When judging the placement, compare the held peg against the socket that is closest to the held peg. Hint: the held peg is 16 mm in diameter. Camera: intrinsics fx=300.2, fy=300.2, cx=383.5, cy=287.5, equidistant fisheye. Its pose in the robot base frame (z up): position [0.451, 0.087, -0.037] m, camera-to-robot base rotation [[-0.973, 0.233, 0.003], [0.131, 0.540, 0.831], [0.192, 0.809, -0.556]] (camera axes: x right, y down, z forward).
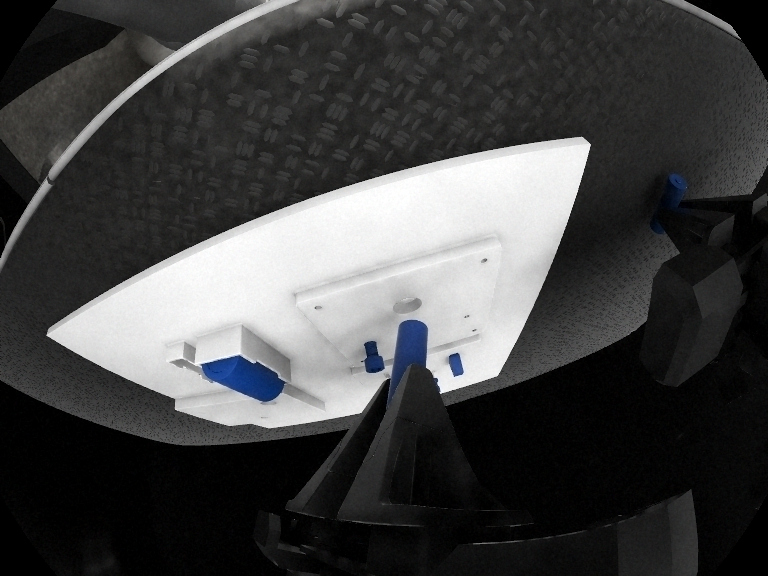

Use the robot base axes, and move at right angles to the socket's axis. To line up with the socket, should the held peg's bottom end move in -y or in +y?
+y
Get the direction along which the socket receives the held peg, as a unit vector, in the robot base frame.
[0.00, 0.00, -1.00]
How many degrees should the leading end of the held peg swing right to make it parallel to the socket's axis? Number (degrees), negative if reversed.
-16
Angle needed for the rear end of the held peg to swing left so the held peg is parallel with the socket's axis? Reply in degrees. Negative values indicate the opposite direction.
-16
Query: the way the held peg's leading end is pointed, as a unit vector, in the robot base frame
[-0.29, 0.27, -0.92]
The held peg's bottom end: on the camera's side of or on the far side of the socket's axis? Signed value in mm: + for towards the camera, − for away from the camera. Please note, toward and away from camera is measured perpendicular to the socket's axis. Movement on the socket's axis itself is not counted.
6
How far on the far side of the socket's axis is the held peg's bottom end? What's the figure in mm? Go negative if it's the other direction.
-6
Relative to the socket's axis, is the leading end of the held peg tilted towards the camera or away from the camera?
away
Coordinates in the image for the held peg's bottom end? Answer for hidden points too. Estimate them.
x=413, y=329
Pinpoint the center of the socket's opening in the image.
x=407, y=306
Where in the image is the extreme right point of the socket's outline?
x=421, y=302
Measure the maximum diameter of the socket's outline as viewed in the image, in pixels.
30 px
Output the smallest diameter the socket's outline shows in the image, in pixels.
15 px
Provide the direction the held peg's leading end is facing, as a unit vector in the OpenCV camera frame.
[0.14, -0.67, 0.73]
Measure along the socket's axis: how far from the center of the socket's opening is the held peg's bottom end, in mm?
18 mm
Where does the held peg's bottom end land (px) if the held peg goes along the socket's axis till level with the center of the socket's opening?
x=405, y=301
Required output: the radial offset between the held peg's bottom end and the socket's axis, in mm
6 mm
